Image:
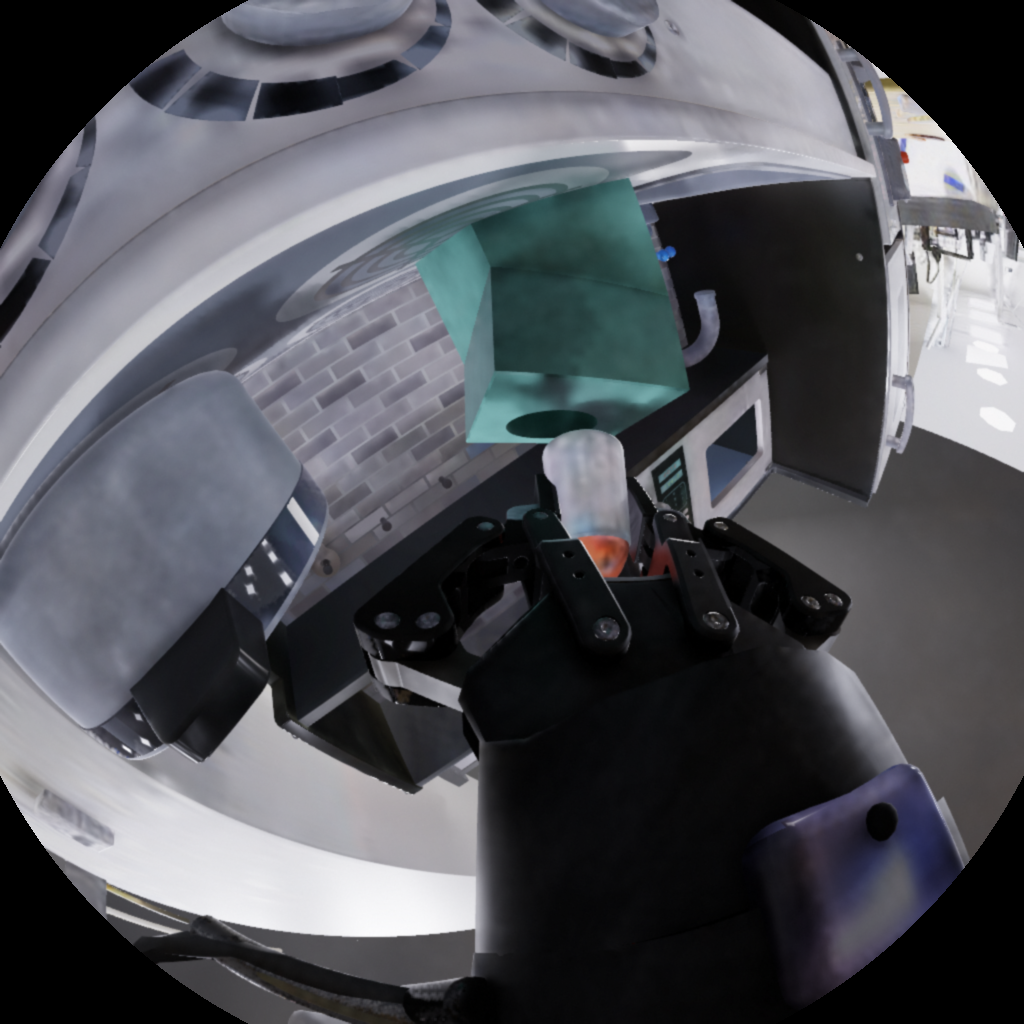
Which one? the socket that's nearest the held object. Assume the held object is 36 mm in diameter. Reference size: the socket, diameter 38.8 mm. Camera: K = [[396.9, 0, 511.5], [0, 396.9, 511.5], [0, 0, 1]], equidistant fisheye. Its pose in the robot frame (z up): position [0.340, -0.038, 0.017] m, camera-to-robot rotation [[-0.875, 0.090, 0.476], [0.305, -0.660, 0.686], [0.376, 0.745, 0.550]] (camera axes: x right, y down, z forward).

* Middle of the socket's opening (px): (551, 425)
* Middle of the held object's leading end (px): (582, 451)
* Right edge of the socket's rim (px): (597, 422)
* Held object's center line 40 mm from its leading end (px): (590, 535)
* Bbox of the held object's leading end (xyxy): [542, 427, 622, 471]
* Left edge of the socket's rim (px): (506, 429)
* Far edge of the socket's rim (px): (554, 437)
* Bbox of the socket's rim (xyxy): [506, 410, 597, 438]
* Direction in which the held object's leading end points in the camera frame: [0.00, -0.91, 0.42]
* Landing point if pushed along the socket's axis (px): (580, 430)
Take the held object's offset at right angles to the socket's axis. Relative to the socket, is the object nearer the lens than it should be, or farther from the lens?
Farther
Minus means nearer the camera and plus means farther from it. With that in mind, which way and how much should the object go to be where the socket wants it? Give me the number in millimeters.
-10.7 mm
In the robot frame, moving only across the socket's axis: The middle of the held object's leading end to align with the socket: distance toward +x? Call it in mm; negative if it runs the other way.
+8.0
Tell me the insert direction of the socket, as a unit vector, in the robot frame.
[0.00, 0.70, -0.71]
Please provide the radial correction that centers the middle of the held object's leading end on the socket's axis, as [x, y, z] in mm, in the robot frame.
[8.0, -10.1, -10.0]
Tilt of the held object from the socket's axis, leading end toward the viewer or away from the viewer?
Away
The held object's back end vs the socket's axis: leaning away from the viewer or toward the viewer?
Toward
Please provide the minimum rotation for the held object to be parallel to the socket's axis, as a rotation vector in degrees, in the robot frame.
[-19, 5, 5]
